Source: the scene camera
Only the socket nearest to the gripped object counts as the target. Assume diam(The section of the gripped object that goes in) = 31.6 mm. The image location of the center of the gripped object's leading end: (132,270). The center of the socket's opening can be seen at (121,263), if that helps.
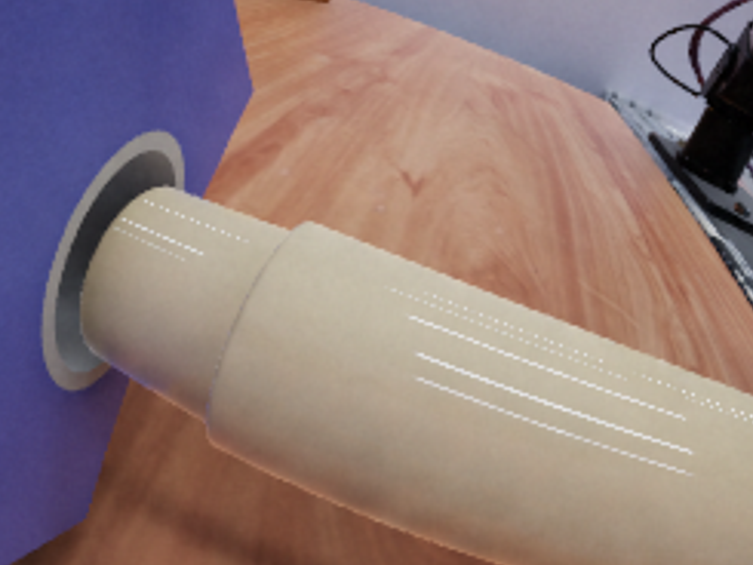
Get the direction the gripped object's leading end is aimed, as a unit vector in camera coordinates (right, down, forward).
[-0.92, -0.38, 0.02]

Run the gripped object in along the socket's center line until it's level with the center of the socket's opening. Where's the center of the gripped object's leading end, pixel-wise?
(121,265)

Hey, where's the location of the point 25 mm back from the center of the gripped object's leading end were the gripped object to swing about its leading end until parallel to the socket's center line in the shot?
(299,339)

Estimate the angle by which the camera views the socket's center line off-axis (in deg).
67

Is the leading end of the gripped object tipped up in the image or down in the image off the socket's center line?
up

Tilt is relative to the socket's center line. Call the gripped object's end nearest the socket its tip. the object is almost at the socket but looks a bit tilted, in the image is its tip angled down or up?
its tip is angled up.

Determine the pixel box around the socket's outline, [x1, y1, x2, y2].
[55, 150, 175, 372]

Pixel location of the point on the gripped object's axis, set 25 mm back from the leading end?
(293,347)

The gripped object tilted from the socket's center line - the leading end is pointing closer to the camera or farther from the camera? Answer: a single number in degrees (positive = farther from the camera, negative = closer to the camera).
+5
